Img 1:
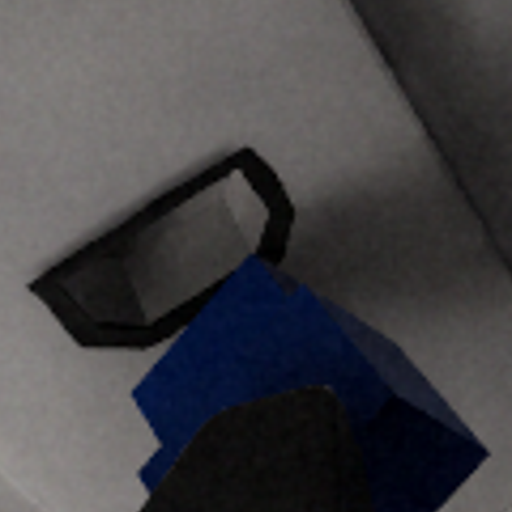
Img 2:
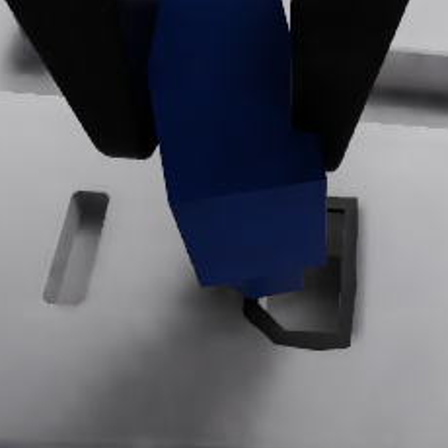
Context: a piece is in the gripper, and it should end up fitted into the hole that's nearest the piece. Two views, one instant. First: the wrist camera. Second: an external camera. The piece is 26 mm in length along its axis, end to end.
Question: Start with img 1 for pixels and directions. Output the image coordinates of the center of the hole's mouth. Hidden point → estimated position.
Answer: (175, 262)

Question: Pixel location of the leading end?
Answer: (222, 342)

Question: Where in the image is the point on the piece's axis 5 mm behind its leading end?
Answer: (244, 374)

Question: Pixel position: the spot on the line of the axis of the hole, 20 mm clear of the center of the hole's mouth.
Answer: (240, 408)

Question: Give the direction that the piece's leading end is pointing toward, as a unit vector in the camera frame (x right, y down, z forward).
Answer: [-0.41, -0.55, 0.73]

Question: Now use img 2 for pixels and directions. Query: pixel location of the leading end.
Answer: (254, 232)

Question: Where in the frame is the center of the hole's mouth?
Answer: (302, 265)

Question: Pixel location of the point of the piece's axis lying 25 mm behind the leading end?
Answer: (228, 89)

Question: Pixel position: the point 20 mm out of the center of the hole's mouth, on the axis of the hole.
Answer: (300, 155)

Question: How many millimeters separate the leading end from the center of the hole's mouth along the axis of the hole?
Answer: 5.9 mm

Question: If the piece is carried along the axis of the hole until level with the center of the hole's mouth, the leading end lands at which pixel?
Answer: (257, 261)

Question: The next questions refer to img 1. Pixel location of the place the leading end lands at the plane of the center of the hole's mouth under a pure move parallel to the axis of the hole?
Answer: (204, 302)

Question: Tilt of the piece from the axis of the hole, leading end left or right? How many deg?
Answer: left, 7.5°

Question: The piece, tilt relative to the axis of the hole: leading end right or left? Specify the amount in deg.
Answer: left, 7.5°

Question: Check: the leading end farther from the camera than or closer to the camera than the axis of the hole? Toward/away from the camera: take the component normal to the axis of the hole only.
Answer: farther

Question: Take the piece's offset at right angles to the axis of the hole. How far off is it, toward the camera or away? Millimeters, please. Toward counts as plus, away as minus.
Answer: -5.5 mm
